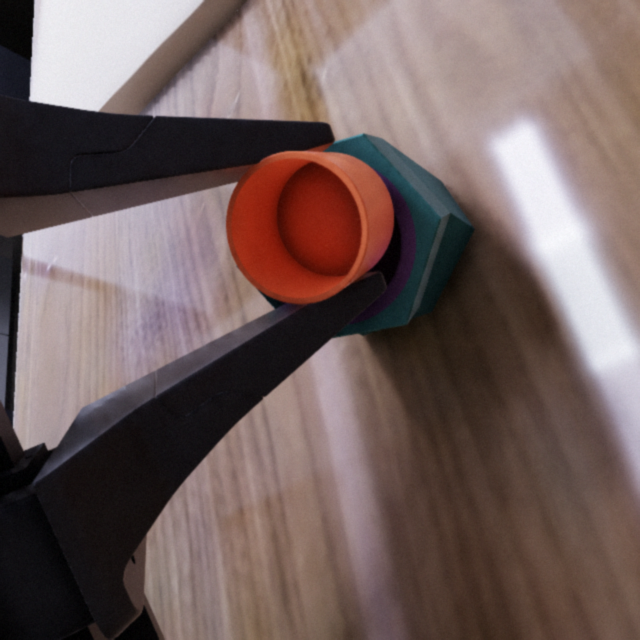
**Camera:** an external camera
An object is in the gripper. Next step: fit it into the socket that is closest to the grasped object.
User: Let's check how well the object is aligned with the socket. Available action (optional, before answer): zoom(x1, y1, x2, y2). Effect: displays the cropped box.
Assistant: zoom(190, 10, 560, 380)
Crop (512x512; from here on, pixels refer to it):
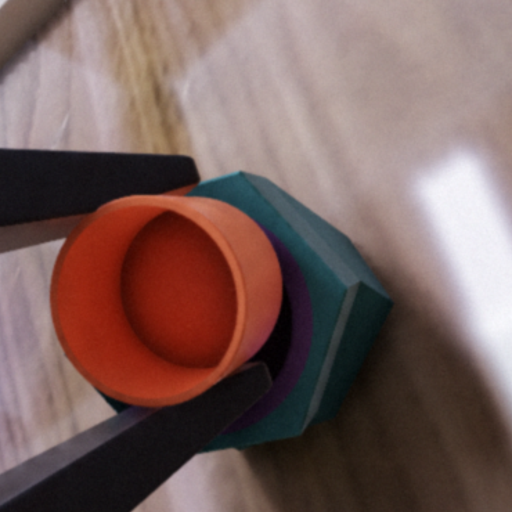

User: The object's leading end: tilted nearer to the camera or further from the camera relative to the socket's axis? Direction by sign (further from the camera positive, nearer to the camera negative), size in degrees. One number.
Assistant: -2

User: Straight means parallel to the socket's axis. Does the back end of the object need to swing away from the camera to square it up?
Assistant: No

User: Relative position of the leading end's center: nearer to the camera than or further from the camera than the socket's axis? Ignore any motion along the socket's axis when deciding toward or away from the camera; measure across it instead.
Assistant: Nearer

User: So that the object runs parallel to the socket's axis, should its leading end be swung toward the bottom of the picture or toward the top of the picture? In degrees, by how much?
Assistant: Down, 1°

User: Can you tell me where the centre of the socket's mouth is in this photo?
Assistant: (196, 323)

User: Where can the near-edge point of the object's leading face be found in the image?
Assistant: (280, 261)

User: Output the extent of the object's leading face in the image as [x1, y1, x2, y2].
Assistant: [117, 197, 284, 373]

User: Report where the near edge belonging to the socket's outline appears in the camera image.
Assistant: (288, 295)

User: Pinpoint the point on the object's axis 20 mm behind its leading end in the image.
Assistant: (156, 300)

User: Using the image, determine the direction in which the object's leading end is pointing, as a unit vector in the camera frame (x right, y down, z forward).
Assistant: [0.31, -0.24, 0.92]

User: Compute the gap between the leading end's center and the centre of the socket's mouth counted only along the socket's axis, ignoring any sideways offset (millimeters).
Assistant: 1.6 mm

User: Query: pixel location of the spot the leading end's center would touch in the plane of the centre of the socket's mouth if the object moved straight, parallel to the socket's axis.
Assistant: (200, 287)

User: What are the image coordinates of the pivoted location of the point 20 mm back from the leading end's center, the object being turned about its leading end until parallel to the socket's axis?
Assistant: (160, 297)
